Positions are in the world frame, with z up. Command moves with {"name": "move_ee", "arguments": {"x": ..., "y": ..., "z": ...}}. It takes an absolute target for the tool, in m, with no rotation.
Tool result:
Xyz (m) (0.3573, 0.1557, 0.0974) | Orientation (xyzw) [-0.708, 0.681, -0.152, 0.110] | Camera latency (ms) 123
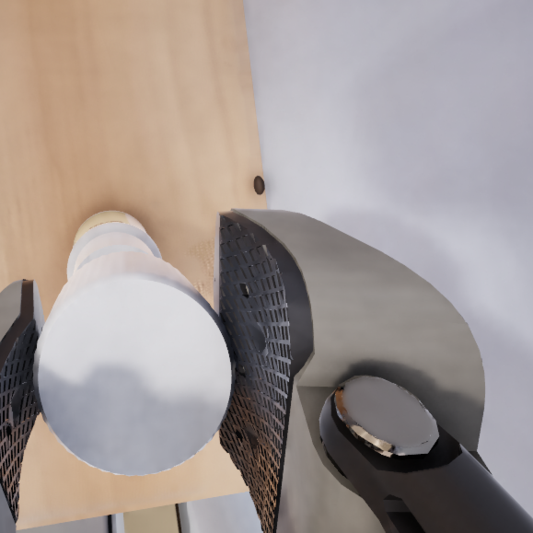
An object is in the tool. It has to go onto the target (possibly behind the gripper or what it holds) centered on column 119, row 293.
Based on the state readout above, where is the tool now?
(0.3573, 0.1557, 0.0974)
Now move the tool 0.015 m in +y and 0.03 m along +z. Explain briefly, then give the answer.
Now at (0.3573, 0.1557, 0.0974)
Move by (0.0000, 0.0150, 0.0300)
x: 0.3573 + 0.0000 = 0.3573
y: 0.1557 + 0.0150 = 0.1707
z: 0.0974 + 0.0300 = 0.1274
Answer: {"name": "move_ee", "arguments": {"x": 0.3573, "y": 0.1707, "z": 0.1274}}
